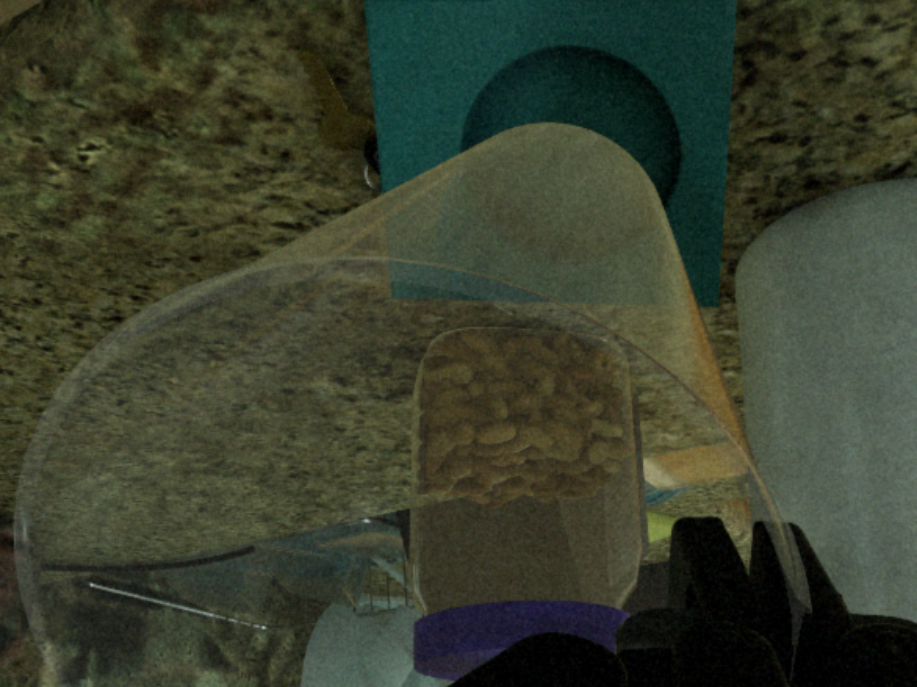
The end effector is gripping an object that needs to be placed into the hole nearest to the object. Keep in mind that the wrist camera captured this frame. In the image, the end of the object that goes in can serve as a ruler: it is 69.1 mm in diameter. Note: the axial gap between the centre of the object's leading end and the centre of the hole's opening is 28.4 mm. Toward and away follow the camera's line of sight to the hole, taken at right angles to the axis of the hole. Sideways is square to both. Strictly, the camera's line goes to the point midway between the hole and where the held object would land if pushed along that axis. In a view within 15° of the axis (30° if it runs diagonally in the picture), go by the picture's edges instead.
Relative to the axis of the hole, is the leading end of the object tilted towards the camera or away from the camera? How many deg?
away, 1°
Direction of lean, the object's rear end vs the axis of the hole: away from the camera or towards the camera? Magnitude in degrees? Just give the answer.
towards, 1°
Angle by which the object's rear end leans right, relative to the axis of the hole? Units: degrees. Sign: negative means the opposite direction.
0
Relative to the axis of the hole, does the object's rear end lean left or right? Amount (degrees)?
0°
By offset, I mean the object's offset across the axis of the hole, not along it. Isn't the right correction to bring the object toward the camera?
Yes
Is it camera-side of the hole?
No.
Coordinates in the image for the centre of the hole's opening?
(569, 160)
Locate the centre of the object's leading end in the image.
(552, 232)
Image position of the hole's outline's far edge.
(531, 257)
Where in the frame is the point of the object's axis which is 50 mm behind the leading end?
(529, 294)
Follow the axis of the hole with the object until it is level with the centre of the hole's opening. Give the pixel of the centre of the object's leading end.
(563, 203)
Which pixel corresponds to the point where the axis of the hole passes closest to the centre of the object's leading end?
(558, 186)
